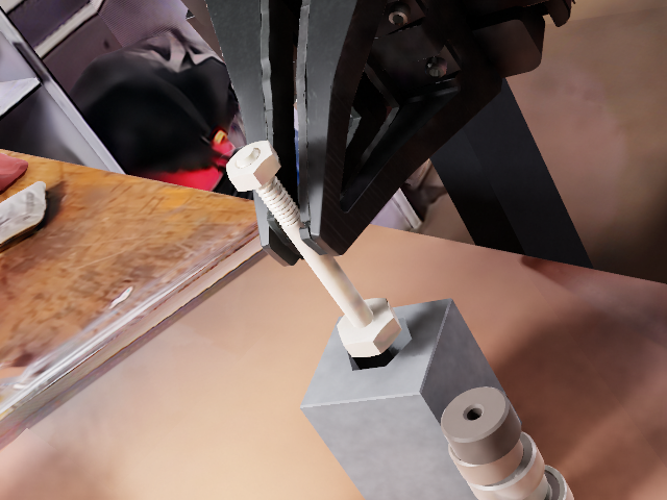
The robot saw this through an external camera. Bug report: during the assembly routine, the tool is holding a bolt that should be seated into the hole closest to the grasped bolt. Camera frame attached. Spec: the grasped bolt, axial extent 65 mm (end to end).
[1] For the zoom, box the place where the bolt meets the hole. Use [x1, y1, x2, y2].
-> [210, 90, 520, 400]
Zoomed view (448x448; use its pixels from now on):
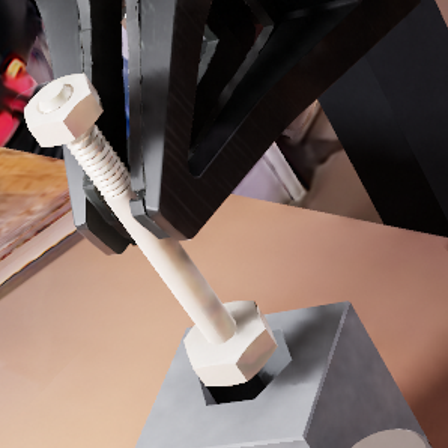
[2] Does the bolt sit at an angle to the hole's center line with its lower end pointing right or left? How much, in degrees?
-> right, 3°
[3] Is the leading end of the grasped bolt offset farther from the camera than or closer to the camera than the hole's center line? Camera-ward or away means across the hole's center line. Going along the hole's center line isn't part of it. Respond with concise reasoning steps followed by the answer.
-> Lower end at (238, 354), hole at (243, 366)
Gap along the axis ≈ 8.4 mm
Pushed straight in, it lands at (258, 386)
Its miss has a component of 24.1 px closer to the camera
Scale that way ≈ 3.13 px/mm
Offset = 24.1 / 3.13 = 7.7 mm
Answer: closer
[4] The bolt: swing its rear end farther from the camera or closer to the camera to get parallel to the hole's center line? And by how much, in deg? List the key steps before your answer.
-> Lower end at (238, 354)
50 mm back along its center line: (99, 161)
If it were straight, that would be at (104, 141)
The difference has a component of 12.9 px closer to the camera
At about 2.6 px/mm, that's 12.9 / 2.6 = 5.0 mm
Its rear end leans asin(5.0 / 50) = 6° that way, so its lower end points farther from the camera
Answer: farther, 6°
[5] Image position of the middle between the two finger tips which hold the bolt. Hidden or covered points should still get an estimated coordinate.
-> (134, 227)
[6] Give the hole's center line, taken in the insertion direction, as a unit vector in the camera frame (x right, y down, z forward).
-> [0.46, 0.74, 0.49]
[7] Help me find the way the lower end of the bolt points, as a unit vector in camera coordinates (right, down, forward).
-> [0.47, 0.67, 0.57]
